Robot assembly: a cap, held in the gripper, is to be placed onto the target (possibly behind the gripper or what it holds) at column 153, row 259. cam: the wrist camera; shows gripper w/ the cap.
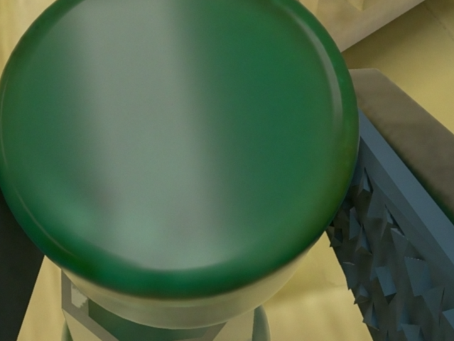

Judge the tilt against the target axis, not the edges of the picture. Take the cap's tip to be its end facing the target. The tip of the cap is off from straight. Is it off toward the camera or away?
away
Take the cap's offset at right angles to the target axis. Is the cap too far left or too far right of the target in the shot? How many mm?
Right, 4.2 mm
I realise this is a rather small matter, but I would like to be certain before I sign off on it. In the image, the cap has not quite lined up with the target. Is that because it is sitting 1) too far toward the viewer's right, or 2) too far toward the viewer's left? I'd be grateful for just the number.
1
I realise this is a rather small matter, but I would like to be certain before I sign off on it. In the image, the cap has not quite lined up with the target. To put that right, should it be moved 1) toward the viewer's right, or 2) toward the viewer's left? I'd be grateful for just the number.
2
